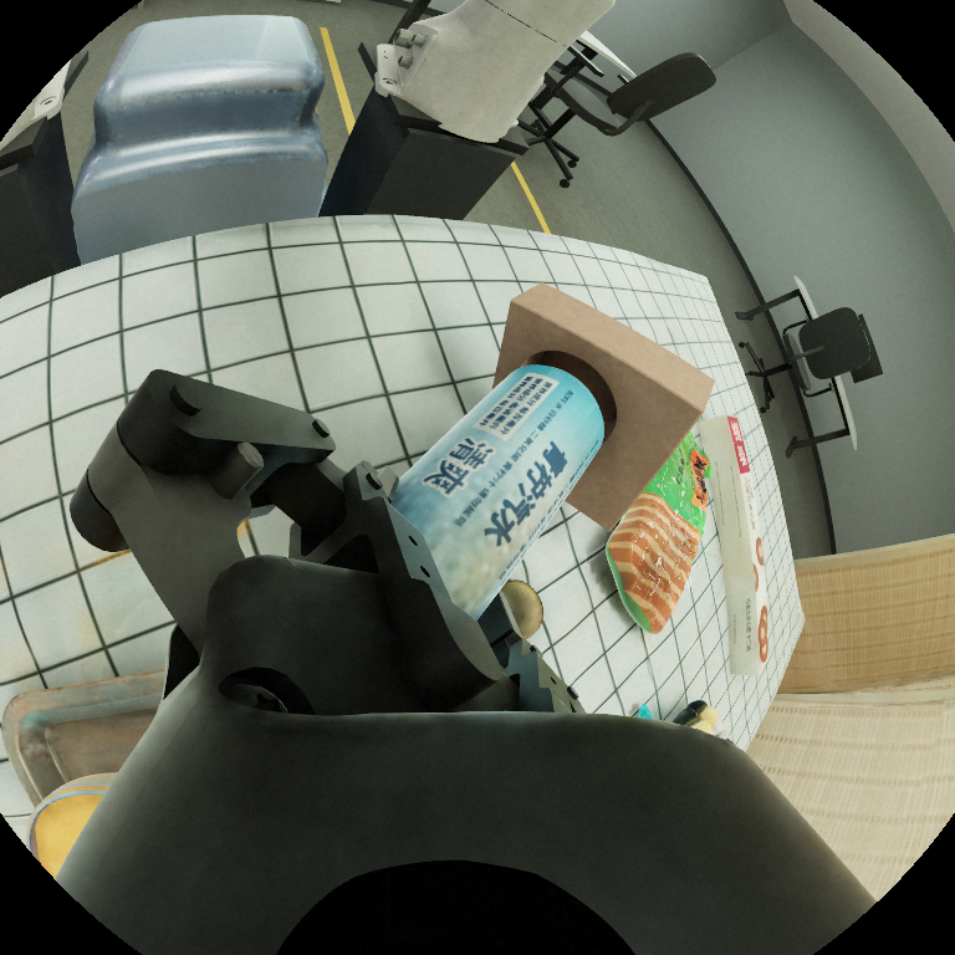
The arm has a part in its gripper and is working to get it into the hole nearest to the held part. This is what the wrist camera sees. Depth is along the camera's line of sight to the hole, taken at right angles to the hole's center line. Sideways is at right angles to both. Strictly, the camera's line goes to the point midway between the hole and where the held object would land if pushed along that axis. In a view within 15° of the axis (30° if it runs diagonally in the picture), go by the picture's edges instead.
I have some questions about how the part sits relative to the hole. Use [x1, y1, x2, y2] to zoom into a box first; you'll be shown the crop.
[380, 280, 680, 580]
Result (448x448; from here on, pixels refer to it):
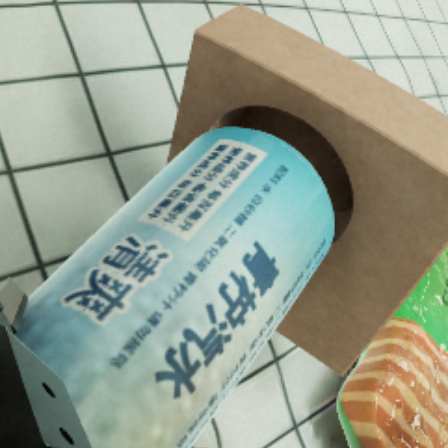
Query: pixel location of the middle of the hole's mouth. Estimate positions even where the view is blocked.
(274, 183)
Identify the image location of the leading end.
(262, 194)
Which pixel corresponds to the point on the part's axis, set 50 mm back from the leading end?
(172, 299)
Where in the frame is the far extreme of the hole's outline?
(235, 224)
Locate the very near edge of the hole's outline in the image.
(320, 133)
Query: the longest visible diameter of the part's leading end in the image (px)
154 px
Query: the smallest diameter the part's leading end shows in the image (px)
106 px
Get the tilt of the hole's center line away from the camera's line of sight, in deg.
42.6 degrees
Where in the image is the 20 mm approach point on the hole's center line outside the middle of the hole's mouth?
(243, 216)
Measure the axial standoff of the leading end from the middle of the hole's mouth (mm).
7.9 mm
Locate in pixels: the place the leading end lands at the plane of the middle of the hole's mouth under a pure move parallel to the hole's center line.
(274, 181)
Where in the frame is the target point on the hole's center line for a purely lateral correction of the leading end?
(262, 195)
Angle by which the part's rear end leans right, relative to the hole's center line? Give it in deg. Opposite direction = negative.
1.9
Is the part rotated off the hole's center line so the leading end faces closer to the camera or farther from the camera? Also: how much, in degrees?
Closer, 2.1 degrees
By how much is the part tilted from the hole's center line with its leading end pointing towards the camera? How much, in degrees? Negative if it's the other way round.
2.1
